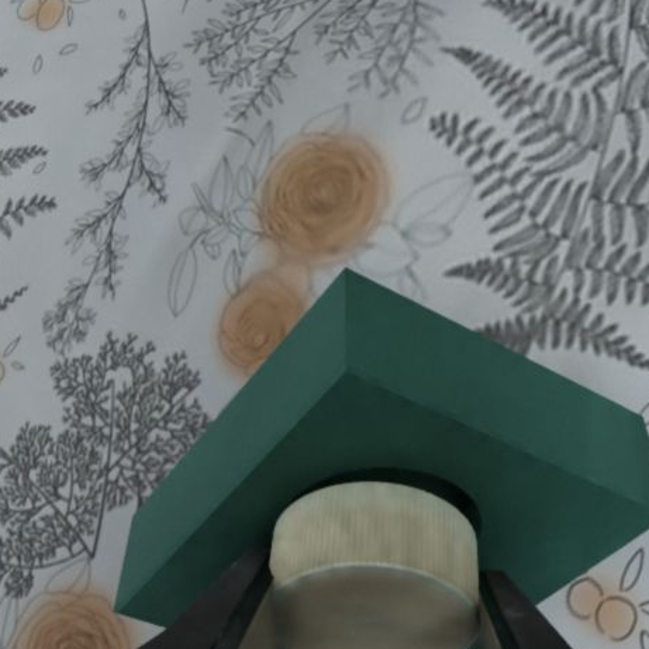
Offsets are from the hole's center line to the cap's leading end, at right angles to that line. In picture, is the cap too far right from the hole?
No
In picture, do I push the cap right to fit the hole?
Yes
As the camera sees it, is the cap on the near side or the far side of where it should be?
the near side
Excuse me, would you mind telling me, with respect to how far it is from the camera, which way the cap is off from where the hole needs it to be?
Too near the camera
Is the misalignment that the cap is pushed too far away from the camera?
No
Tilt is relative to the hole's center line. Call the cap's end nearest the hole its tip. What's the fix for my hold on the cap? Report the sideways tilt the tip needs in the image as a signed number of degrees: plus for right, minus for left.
-4°
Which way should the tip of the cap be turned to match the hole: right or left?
Left
